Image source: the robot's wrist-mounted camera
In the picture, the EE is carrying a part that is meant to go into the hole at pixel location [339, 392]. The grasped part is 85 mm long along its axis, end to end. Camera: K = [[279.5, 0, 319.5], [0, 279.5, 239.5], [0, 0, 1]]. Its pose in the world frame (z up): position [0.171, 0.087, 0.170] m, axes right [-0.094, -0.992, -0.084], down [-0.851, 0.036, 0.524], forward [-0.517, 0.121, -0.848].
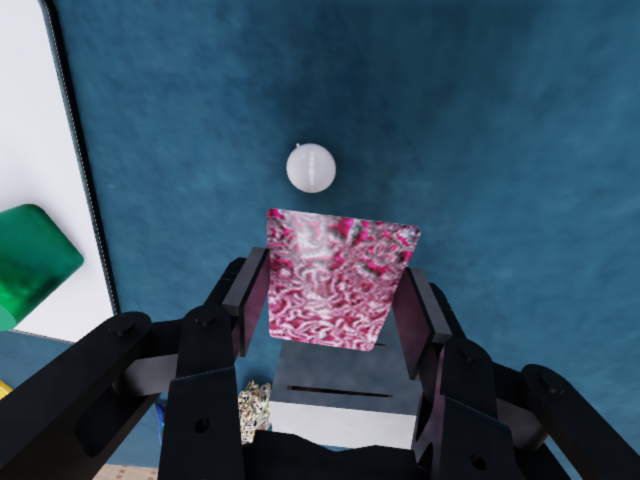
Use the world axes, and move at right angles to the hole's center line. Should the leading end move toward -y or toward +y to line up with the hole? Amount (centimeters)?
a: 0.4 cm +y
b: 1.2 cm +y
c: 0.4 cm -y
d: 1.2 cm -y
d
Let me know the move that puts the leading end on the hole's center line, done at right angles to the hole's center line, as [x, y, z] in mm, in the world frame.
[-1.4, -12.4, 6.1]
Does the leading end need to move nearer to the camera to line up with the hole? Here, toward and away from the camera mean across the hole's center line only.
Yes
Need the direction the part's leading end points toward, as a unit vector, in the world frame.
[-0.97, 0.21, -0.13]
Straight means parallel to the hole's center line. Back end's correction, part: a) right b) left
b
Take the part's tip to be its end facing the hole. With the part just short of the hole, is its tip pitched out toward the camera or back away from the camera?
Back away from the camera
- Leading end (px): [320, 344]
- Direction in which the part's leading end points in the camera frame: [-0.10, 0.77, 0.63]
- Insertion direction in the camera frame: [-0.02, 0.85, 0.53]
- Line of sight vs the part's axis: 30.6°
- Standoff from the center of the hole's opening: 3.4 cm
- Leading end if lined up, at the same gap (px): [342, 355]
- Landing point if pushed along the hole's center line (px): [319, 380]
